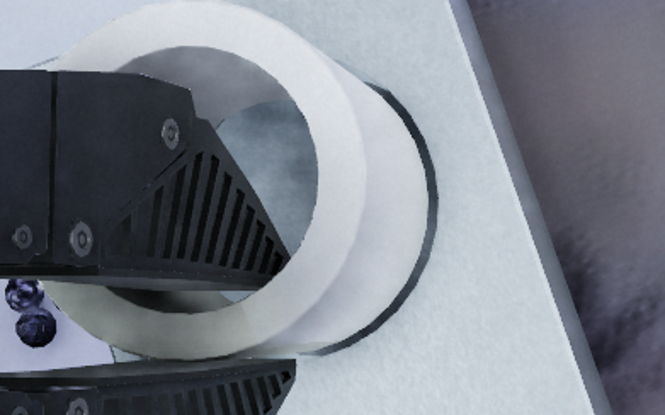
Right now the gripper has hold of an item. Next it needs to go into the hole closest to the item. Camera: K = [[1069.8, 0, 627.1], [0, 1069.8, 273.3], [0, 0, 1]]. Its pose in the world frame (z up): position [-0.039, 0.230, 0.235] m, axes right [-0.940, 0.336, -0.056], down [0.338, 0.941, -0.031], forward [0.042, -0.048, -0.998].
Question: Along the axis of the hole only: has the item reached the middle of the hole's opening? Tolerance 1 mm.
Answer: yes
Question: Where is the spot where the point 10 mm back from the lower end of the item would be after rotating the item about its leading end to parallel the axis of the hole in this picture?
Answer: [265, 202]
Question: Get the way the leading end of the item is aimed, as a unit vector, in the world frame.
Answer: [0.01, 0.01, -1.00]
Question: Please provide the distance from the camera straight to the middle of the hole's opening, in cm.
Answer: 24.6 cm
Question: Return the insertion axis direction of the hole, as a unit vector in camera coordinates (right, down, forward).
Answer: [0.06, 0.03, 1.00]
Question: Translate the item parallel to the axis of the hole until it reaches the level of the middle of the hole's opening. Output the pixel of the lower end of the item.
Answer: [284, 206]
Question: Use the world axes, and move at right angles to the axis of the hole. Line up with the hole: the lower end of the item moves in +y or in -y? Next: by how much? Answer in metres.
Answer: -y, 0.0002 m
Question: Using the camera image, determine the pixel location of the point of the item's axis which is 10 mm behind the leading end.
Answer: [265, 201]
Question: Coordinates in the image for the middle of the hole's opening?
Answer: [284, 205]
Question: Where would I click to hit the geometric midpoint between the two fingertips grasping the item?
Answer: [225, 324]
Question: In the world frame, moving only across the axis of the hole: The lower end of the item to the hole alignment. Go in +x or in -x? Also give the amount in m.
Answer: -x, 0.0001 m
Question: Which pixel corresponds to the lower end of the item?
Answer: [283, 206]
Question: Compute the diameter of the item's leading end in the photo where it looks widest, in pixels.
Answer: 296 px
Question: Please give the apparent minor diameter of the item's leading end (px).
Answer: 286 px
